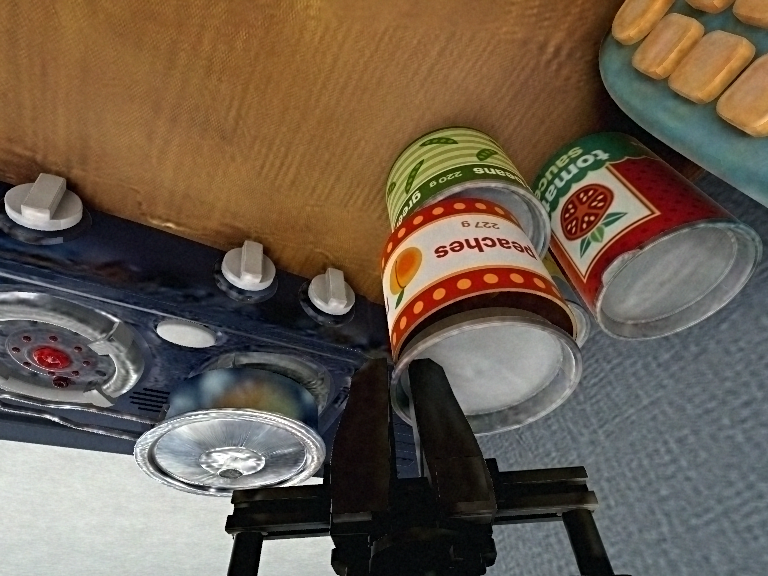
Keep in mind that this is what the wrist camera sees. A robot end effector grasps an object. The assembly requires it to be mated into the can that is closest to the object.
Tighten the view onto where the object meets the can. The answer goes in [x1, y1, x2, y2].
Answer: [330, 180, 630, 480]
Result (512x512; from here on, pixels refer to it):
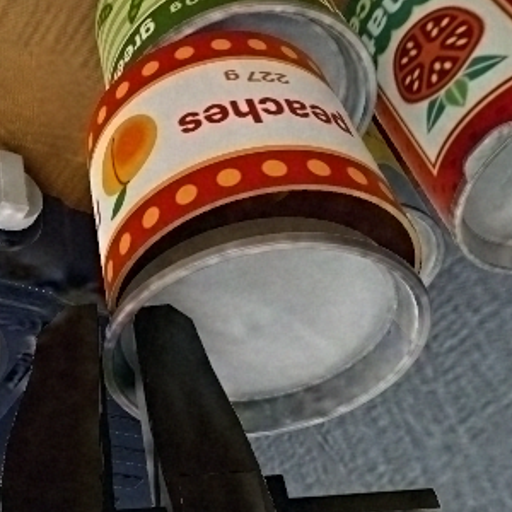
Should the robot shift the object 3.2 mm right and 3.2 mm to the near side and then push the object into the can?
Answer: Yes. It's already straight, so go ahead.
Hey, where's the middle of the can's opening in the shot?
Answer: (263, 296)
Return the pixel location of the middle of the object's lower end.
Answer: (254, 317)
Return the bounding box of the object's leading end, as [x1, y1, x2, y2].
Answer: [113, 215, 398, 396]
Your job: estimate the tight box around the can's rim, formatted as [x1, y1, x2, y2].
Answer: [115, 189, 414, 379]
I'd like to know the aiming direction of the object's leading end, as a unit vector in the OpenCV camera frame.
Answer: [-0.06, -0.67, 0.74]
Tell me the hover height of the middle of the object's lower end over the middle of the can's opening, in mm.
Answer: 2.2
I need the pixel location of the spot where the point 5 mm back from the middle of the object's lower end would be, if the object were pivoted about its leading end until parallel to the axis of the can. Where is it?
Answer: (260, 337)
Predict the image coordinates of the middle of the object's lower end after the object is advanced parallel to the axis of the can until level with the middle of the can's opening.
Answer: (251, 309)
